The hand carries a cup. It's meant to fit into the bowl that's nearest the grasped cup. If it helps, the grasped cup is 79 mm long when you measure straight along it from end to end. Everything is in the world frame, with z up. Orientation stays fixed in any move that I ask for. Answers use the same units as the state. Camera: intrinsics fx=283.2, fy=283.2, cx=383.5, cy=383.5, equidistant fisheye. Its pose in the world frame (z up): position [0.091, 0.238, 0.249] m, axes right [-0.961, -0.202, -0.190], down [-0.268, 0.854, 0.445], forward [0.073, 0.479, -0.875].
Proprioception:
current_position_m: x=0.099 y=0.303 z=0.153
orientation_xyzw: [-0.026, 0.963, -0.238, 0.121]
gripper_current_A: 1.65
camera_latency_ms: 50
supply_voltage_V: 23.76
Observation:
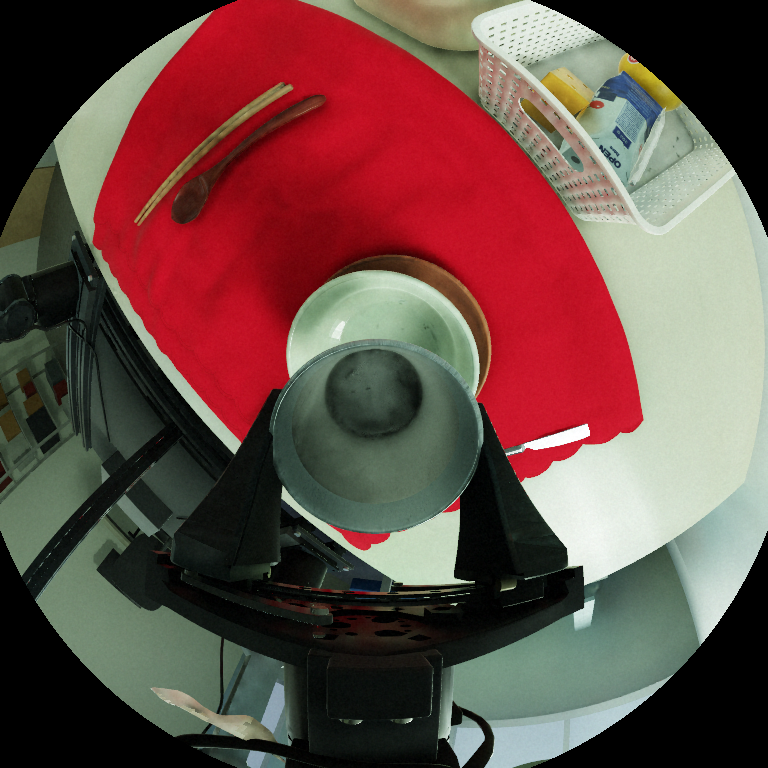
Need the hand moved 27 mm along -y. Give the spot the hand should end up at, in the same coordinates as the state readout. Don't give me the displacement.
x=0.099 y=0.276 z=0.153

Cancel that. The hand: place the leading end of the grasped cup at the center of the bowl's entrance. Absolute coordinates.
x=0.101 y=0.295 z=0.142

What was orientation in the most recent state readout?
[-0.026, 0.963, -0.238, 0.121]
